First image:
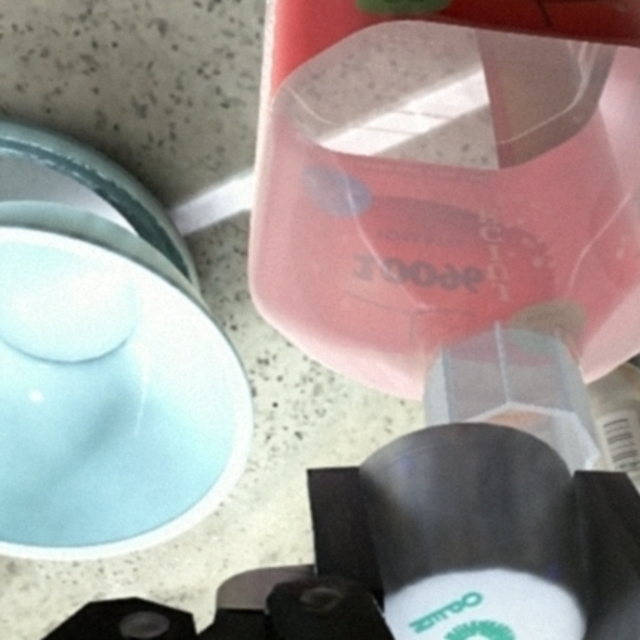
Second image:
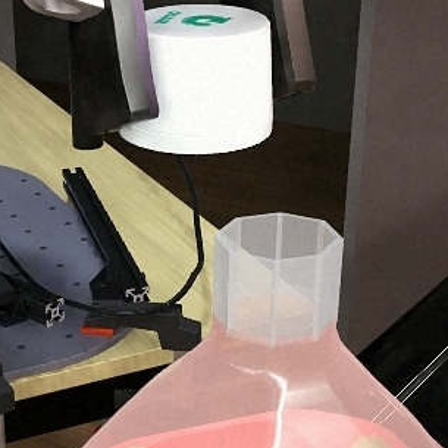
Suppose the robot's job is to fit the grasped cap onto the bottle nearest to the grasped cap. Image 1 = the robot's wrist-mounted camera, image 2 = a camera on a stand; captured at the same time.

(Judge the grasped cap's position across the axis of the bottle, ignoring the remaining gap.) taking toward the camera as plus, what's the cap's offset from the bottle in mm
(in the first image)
+17 mm
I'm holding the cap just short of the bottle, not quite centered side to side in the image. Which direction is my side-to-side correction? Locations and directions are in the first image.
Rightward.
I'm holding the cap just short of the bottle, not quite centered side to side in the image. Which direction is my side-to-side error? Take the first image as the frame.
Leftward.
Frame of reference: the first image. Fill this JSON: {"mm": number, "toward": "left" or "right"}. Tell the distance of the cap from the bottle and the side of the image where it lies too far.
{"mm": 9, "toward": "left"}
